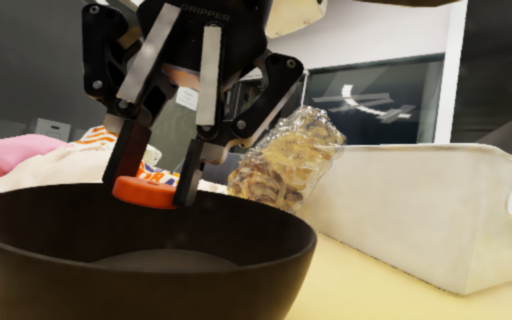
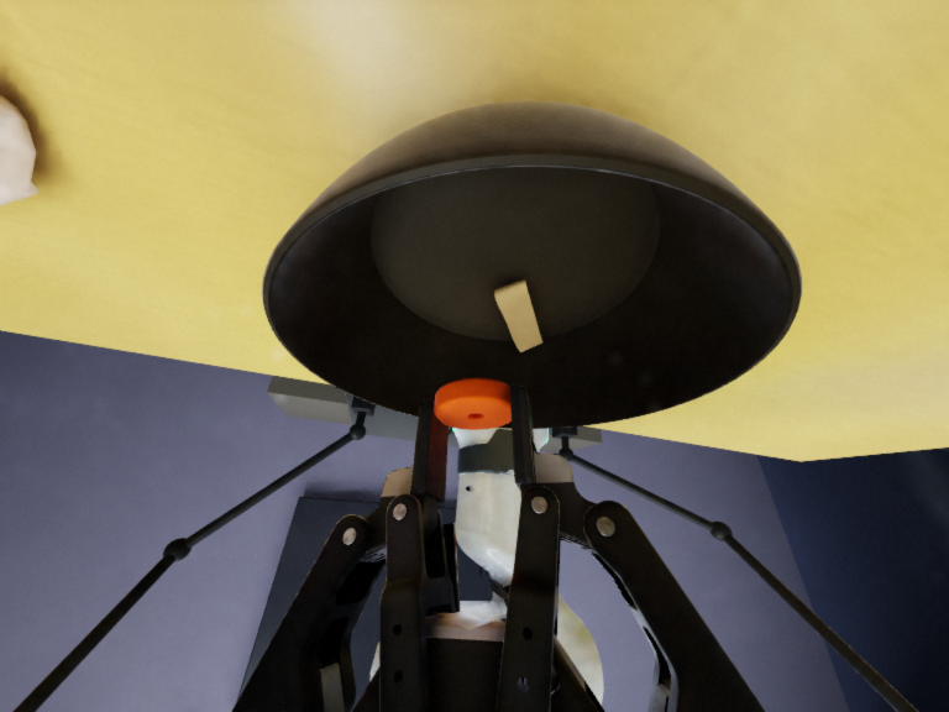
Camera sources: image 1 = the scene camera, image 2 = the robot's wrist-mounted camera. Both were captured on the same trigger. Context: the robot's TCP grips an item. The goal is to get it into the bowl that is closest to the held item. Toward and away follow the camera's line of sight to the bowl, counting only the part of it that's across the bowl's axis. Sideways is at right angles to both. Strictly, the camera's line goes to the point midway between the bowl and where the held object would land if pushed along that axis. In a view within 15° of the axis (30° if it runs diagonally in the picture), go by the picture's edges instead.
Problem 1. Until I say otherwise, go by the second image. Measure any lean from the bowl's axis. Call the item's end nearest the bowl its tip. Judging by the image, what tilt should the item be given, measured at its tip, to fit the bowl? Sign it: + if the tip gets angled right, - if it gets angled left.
5°
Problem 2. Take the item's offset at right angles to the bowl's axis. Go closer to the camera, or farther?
Closer.
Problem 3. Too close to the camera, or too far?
Too far.
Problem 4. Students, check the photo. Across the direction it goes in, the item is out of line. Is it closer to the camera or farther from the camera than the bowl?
Farther
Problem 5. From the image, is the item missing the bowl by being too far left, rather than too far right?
Yes
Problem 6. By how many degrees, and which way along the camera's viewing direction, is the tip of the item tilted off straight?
5° away from the camera
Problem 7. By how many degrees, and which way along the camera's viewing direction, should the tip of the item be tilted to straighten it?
5° toward the camera
